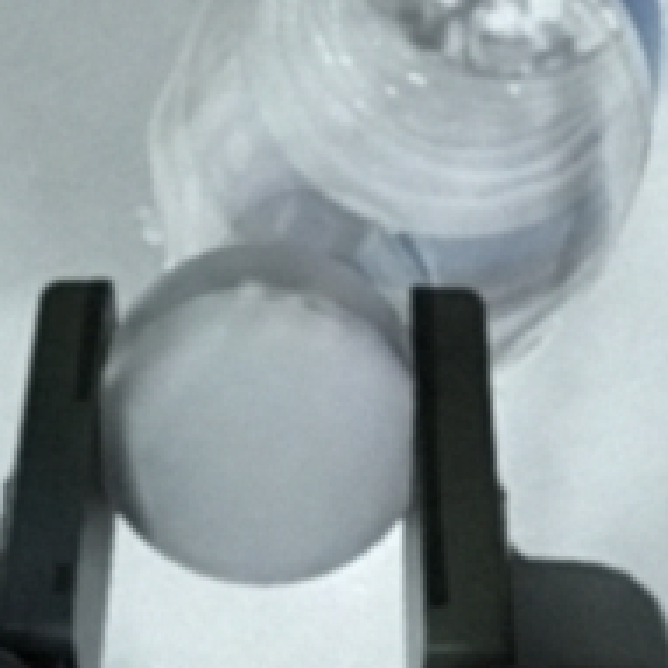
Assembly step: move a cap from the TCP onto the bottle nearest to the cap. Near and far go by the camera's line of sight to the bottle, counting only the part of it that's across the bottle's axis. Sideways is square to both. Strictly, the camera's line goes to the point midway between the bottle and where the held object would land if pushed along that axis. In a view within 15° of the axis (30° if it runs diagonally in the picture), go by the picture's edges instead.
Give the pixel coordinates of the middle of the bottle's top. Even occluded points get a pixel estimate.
[301, 335]
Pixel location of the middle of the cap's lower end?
[262, 387]
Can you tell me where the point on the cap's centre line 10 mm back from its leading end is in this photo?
[258, 434]
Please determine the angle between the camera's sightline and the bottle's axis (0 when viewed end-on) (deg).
30°
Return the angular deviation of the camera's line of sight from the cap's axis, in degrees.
24°
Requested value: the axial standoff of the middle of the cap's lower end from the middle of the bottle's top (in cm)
1.59 cm
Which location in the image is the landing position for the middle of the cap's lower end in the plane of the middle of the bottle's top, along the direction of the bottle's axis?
[300, 313]
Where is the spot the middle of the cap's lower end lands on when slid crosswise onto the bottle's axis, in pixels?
[263, 411]
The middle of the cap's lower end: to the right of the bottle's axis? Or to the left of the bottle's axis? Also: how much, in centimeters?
left, 0.11 cm
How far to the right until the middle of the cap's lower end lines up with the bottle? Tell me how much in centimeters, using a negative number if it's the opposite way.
0.11
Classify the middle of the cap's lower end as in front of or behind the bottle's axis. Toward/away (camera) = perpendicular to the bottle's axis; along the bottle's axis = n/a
in front
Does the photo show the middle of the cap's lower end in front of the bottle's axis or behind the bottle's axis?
in front
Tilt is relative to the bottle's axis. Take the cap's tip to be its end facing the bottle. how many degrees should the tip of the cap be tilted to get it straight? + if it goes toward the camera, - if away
+9°
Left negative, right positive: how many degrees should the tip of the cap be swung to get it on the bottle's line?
9°
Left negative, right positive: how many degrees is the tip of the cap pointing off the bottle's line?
-9°
